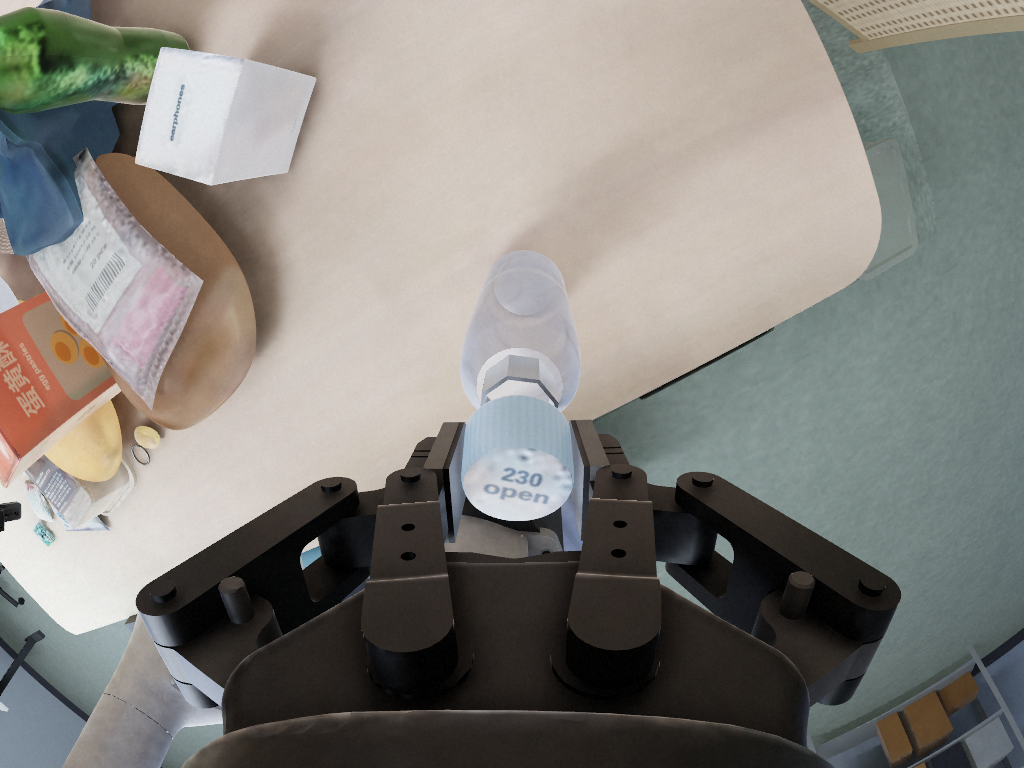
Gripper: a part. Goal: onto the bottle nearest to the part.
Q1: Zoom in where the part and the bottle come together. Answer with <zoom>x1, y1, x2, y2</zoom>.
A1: <zoom>410, 330, 570, 490</zoom>
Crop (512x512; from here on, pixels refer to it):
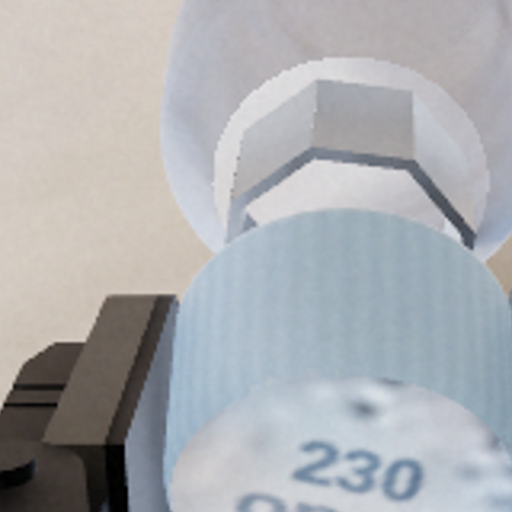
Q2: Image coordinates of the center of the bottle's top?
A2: (346, 263)
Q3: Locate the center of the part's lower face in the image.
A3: (345, 339)
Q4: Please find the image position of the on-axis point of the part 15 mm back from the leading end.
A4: (344, 445)
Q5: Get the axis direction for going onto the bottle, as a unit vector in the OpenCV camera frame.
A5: [0.04, -0.44, 0.90]
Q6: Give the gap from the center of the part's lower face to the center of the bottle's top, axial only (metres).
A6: 0.015 m
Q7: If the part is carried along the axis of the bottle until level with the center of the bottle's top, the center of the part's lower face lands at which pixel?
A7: (348, 263)
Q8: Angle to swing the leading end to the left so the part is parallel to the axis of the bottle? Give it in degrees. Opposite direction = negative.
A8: -2
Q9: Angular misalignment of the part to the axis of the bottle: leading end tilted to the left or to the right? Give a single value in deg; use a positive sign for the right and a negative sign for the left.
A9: -2
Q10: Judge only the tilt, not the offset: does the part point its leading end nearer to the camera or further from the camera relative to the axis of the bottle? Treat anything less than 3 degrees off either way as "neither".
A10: Nearer
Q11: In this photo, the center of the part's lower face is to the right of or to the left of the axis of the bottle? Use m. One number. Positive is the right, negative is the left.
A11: 0.000
